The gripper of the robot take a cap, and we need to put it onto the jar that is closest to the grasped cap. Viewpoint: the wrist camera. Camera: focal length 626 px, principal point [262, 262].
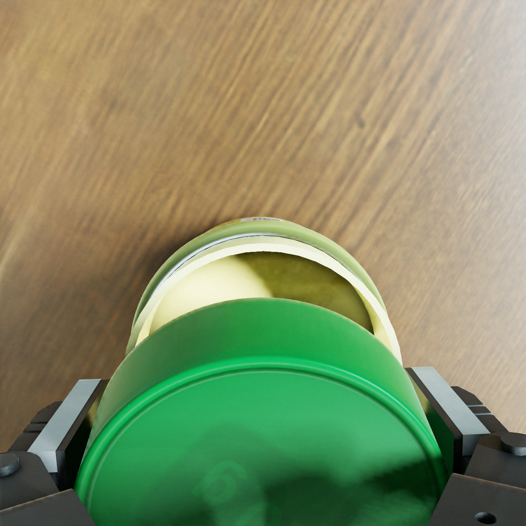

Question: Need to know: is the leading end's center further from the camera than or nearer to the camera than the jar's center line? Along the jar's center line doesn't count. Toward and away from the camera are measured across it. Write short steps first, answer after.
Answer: Leading end at [260, 449], jar at [263, 382]
Gap along the axis ≈ 7.8 mm
Pushed straight on, it lands at [259, 434]
Its miss has a component of 51.2 px further from the camera
Scale that way ≈ 4.39 px/mm
Offset = 51.2 / 4.39 = 11.7 mm
Final answer: further
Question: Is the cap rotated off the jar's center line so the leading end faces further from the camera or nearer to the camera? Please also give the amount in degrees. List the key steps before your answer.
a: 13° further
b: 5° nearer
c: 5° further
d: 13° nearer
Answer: If it were straight, the cap would be seen about 23° from end-on
It's seen about 36° from end-on
Its rear end leans 36 - 23 = 13° further from the camera, so its leading end points nearer to the camera
Final answer: d
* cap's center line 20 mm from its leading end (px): [263, 517]
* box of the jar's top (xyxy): [121, 243, 402, 515]
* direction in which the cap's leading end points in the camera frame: [-0.03, -0.33, 0.94]
